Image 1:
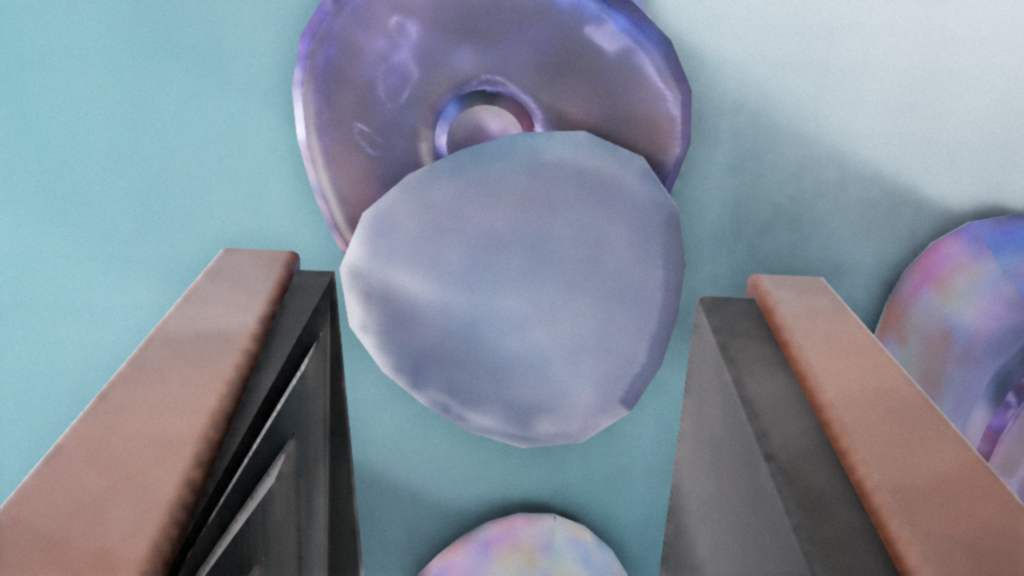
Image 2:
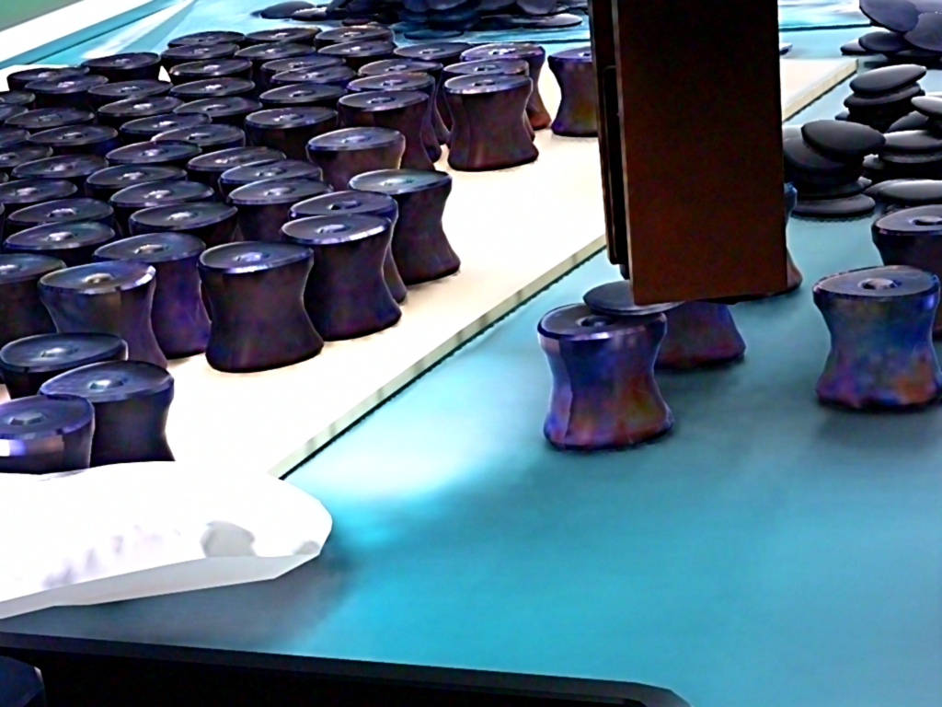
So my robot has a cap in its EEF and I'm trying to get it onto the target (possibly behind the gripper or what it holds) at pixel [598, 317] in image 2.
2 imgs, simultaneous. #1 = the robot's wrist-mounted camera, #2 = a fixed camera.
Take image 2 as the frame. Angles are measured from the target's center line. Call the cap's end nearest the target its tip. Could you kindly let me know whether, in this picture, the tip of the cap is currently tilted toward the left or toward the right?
The tip is tilted toward the right.
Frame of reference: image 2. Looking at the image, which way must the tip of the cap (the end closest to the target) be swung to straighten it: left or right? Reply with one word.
left
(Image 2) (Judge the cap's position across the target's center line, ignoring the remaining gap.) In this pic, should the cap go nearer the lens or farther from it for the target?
Nearer
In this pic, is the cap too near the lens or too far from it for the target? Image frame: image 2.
Too far
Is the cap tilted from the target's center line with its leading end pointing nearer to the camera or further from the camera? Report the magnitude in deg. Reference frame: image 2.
0 degrees
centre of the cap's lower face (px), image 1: [521, 288]
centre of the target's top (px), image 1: [484, 145]
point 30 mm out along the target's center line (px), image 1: [479, 408]
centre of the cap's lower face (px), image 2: [639, 299]
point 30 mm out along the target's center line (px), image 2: [586, 152]
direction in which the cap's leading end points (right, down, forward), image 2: [0.11, 0.96, 0.27]
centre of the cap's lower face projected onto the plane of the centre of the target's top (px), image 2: [640, 309]
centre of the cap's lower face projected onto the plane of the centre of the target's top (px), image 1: [520, 275]
